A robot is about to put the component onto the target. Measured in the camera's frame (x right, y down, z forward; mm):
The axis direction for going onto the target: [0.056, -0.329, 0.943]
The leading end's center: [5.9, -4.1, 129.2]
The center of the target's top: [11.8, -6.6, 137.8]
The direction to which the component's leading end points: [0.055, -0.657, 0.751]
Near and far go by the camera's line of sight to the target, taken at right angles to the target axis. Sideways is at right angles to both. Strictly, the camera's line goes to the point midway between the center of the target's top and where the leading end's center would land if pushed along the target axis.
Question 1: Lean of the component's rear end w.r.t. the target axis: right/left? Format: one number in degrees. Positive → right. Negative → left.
-1

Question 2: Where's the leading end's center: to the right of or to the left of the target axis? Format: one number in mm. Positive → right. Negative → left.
-5.4

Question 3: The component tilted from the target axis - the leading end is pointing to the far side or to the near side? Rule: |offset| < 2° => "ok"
Near side

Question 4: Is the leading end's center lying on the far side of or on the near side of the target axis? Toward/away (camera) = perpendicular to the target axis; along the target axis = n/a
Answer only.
Near side
